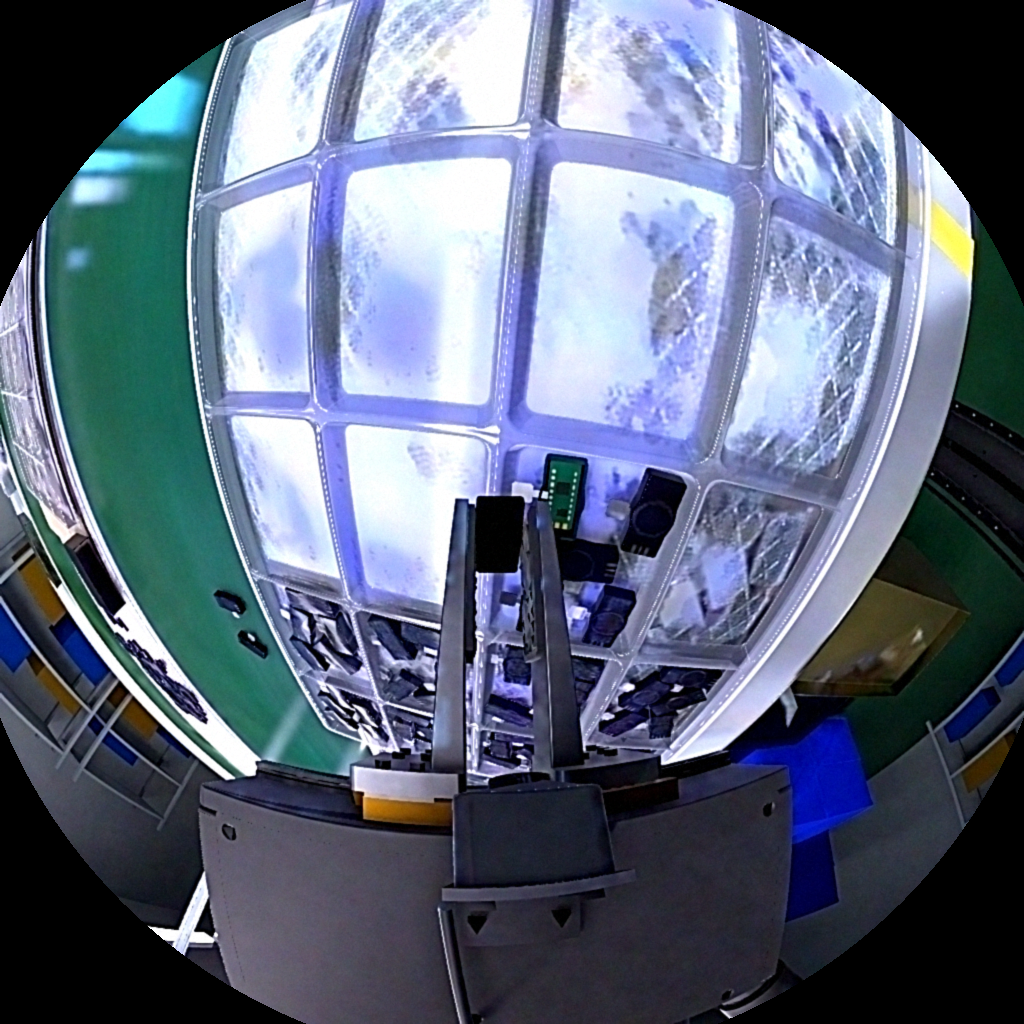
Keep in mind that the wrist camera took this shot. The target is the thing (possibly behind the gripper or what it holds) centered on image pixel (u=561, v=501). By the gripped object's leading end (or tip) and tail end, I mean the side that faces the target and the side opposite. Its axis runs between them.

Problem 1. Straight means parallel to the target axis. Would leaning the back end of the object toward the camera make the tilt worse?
No

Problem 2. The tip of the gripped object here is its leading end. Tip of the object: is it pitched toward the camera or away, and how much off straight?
Toward, 6°

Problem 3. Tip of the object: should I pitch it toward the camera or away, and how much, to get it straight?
Away, 6°

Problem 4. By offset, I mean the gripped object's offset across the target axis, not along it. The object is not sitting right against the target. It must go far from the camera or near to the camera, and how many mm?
Near to the camera, by 8.6 mm.

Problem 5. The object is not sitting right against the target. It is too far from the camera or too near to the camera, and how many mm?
Too far from the camera, by 8.6 mm.

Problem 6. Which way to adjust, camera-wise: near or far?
Near.

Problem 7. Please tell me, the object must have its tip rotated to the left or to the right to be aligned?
To the right.

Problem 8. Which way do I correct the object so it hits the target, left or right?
right

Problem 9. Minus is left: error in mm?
-18.8 mm
